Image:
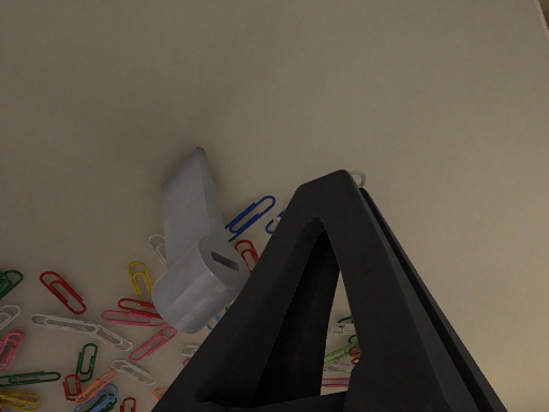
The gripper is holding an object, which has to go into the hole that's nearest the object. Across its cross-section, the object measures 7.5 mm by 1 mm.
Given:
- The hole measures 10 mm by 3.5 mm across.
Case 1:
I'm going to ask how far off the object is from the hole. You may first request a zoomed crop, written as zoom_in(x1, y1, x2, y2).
zoom_in(190, 190, 310, 310)
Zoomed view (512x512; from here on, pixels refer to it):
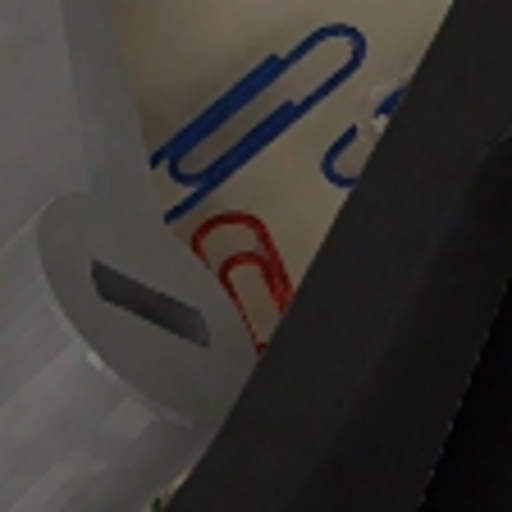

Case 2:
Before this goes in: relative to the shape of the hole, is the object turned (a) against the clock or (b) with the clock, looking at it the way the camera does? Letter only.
b

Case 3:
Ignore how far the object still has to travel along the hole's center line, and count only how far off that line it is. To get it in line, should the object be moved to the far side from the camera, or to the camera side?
To the camera side, 1.8 mm.

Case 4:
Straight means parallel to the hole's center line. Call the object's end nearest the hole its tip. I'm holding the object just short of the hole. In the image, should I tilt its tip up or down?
Down

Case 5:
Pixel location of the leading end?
[368, 146]

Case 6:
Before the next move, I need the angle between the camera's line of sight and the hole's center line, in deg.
61

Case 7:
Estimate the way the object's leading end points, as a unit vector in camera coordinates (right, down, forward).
[-0.80, 0.48, 0.36]

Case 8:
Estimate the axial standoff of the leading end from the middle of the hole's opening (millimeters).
17.9

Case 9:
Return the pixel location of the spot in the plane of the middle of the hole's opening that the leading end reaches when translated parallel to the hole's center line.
[184, 319]

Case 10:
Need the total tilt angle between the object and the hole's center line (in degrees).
12
